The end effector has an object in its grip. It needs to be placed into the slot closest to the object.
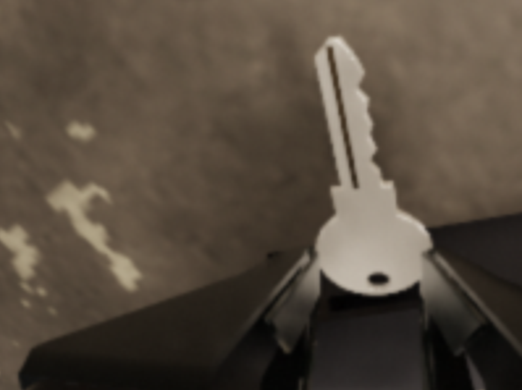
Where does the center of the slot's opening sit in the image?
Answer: (383, 296)

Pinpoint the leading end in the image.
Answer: (381, 292)

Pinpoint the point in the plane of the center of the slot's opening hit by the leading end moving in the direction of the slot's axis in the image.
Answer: (388, 317)

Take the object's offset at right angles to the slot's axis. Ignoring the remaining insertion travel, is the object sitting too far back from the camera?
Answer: No.

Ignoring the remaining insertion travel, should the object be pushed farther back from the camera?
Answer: Yes.

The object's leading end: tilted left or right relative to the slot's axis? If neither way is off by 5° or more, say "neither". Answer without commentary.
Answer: neither

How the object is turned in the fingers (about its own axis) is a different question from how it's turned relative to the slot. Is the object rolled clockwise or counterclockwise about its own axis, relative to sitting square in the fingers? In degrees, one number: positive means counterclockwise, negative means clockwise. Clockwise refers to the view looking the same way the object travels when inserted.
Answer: -1

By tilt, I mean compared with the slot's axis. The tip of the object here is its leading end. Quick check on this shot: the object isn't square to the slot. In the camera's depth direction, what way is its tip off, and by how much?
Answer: Away from the camera, 3°

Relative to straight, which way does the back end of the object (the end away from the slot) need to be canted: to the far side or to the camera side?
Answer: Far side
